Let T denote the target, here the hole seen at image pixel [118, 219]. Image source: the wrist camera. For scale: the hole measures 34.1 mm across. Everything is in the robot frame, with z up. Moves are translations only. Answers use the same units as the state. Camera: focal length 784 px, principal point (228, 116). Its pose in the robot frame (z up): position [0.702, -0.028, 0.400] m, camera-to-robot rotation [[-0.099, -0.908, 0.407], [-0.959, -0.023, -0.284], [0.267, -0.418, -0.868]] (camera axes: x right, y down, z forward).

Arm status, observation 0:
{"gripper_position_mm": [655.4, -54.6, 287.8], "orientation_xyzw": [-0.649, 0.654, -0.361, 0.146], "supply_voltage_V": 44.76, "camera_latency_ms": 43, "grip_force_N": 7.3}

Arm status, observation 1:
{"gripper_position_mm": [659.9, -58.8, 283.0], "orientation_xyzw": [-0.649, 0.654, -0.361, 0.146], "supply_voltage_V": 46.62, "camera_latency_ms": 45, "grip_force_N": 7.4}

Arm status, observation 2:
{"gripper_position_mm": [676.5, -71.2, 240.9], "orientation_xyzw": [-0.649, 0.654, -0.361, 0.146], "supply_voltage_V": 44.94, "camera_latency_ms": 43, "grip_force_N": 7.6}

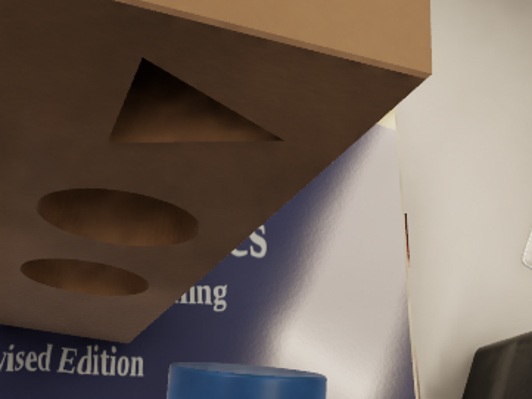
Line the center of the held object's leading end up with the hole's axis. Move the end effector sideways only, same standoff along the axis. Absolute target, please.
[682.0, -44.3, 231.0]
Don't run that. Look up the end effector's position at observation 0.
[655.4, -54.6, 287.8]
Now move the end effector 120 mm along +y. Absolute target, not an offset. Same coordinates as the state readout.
[676.5, 48.8, 240.9]
